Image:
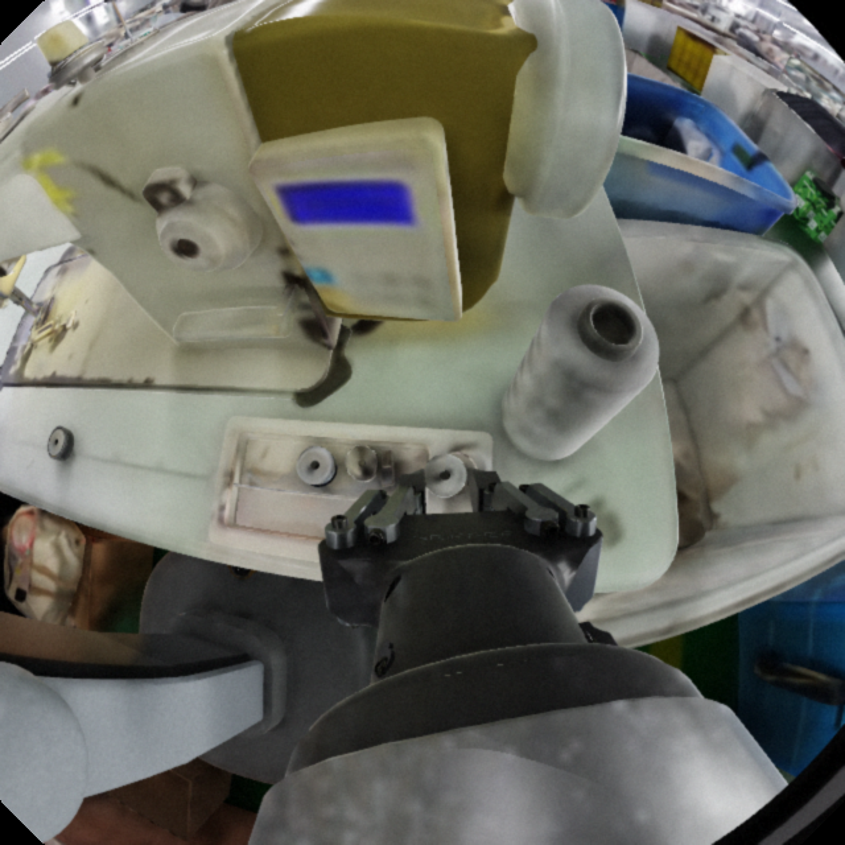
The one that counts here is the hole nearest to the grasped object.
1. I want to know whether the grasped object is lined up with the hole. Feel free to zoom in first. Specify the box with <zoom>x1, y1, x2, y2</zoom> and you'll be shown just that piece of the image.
<zoom>370, 380, 510, 520</zoom>
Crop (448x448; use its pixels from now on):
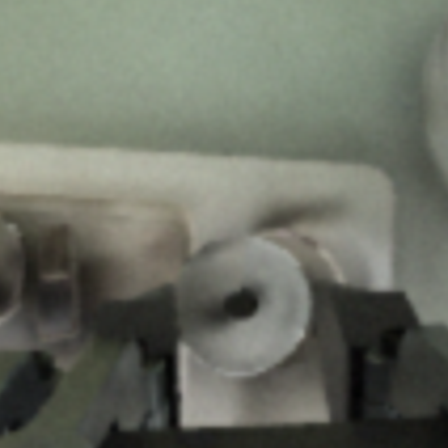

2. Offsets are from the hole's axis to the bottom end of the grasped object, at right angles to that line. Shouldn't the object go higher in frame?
Yes

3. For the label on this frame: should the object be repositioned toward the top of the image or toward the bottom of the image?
Top

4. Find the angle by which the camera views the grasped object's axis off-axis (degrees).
6 degrees

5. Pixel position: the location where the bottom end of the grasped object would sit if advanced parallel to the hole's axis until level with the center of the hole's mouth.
[238, 310]

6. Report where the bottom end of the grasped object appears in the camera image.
[238, 308]

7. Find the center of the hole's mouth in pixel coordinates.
[276, 297]

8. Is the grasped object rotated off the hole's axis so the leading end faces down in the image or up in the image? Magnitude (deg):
Up, 6 degrees

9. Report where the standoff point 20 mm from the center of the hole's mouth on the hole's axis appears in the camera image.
[283, 275]

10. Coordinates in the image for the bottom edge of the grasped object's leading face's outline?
[239, 375]

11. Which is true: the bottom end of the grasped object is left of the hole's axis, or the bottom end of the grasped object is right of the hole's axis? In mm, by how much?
Left, 7.4 mm

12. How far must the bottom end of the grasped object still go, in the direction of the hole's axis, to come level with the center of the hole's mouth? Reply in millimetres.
Can't tell exactly from nearly end-on: about 0 to 9 mm. A side view would help.

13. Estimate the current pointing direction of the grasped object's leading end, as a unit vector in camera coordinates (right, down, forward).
[0.01, 0.23, 0.97]
